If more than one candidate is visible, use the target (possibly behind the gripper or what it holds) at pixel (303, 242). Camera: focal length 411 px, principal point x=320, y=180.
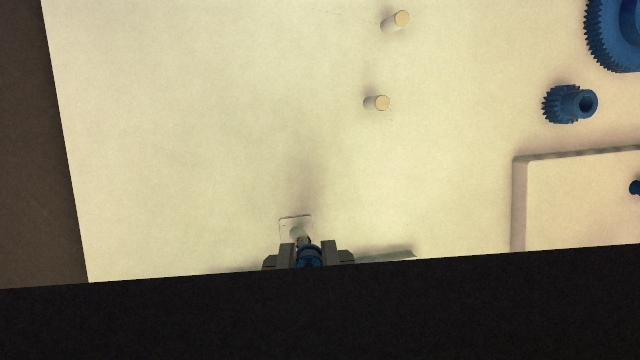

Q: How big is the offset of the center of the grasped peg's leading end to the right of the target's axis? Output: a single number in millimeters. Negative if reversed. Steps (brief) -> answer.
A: Leading end at x=309, y=256, target at x=303, y=242
Gap along the axis ≈ 3.1 mm
Pushed straight on, it lands at x=308, y=254
Its miss has a component of 4.7 px to the right
Scale that way ≈ 2.03 px/mm
Offset = 4.7 / 2.03 = 2.3 mm
Answer: 2.3

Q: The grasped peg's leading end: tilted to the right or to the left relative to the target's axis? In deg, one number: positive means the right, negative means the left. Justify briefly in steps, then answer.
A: Leading end at x=309, y=256
10 mm back along its center line: x=309, y=264
If it were straight, that would be at x=314, y=264
The difference has a component of 4.8 px to the left
At about 2.15 px/mm, that's 4.8 / 2.15 = 2.2 mm
Its back end leans asin(2.2 / 10) = 13° that way, so its leading end points to the right
Answer: 13

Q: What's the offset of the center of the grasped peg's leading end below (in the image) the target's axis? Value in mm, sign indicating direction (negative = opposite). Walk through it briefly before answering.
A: Leading end at x=309, y=256, target at x=303, y=242
Gap along the axis ≈ 3.1 mm
Pushed straight on, it lands at x=308, y=254
Its miss has a component of 12.3 px toward the bottom of the picture
Scale that way ≈ 1.98 px/mm
Offset = 12.3 / 1.98 = 6.2 mm
Answer: 6.2

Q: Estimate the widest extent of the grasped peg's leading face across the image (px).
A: 29 px

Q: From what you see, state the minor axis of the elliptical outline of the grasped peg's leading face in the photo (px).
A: 27 px

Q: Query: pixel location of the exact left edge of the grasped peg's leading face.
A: x=294, y=256

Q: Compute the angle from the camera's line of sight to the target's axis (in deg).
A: 22°

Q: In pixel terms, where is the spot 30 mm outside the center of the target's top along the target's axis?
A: x=318, y=265

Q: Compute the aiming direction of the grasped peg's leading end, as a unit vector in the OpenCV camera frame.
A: [-0.02, -0.19, 0.98]
